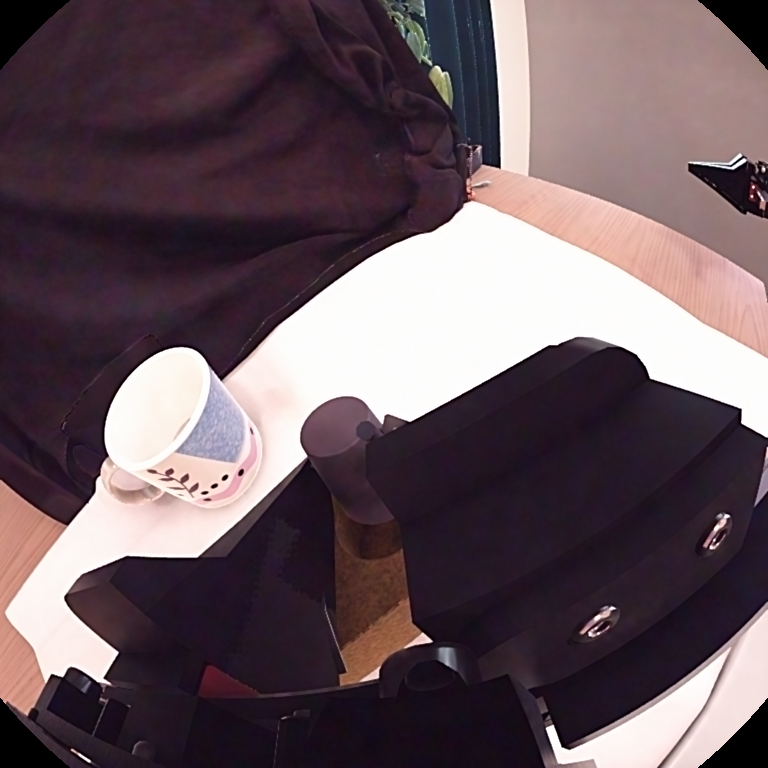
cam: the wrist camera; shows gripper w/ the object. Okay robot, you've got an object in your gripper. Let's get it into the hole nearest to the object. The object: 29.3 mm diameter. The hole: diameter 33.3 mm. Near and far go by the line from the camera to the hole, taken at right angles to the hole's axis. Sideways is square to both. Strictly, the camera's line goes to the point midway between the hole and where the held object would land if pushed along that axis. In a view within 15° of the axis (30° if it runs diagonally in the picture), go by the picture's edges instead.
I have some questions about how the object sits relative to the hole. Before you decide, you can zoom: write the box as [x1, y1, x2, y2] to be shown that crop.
[250, 380, 520, 650]
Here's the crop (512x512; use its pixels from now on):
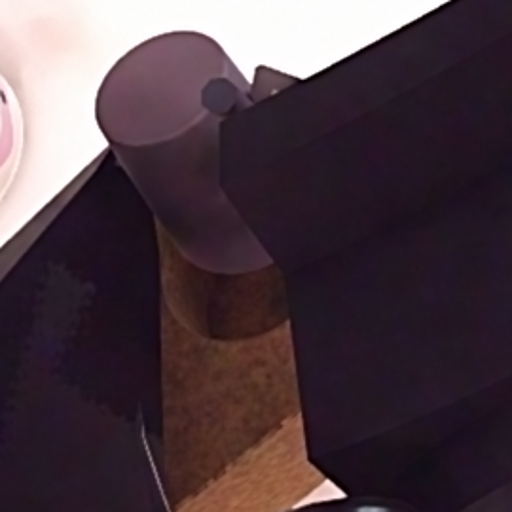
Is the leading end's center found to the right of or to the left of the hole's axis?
right
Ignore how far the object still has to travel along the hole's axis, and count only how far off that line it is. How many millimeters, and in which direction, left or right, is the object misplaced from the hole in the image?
6.8 mm, right
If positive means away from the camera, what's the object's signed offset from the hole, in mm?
+4.5 mm
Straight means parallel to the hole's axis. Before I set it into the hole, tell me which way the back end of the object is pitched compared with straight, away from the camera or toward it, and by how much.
Toward the camera by 4°
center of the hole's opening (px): (241, 257)
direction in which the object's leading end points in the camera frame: [0.34, 0.69, 0.64]
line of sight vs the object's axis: 36°
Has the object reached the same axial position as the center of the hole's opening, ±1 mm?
no
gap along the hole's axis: 7.7 mm
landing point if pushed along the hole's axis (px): (257, 220)
